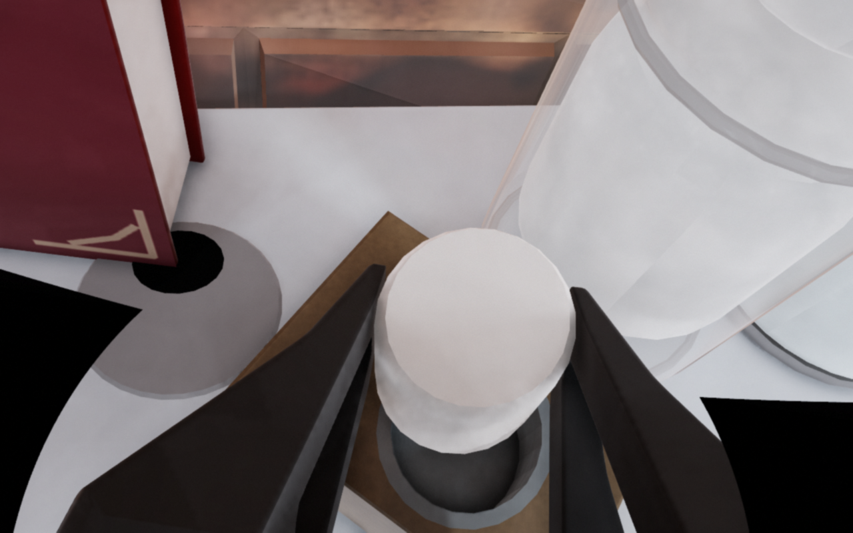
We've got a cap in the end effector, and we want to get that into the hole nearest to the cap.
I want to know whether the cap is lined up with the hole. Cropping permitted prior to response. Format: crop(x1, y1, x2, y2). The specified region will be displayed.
crop(250, 183, 600, 533)
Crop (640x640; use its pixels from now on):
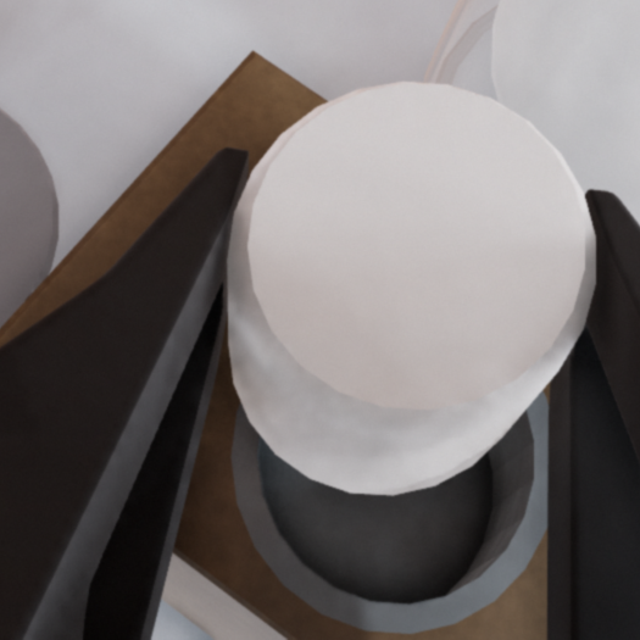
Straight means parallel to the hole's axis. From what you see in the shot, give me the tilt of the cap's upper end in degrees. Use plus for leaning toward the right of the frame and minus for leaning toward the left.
-8°
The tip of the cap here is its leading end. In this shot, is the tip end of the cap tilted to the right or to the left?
It's tilted to the right.
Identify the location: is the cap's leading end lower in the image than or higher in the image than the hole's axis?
higher
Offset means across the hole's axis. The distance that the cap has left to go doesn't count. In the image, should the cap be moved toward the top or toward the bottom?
Bottom
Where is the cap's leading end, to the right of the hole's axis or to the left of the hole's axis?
left
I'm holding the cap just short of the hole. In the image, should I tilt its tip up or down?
Down
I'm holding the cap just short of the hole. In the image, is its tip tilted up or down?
Up
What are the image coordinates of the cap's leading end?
(384, 332)
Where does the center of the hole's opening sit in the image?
(399, 448)
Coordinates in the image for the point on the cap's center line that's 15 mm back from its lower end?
(399, 289)
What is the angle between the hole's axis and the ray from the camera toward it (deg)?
21
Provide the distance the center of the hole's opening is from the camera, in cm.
15.9 cm
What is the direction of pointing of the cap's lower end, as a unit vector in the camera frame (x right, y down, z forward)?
[-0.06, 0.44, 0.90]
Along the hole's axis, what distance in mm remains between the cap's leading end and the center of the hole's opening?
20.3 mm
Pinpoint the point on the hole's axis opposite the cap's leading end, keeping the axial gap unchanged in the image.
(442, 400)
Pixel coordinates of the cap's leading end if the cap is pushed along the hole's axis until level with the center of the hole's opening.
(347, 386)
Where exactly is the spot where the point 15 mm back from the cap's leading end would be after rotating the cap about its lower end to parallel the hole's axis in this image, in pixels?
(417, 282)
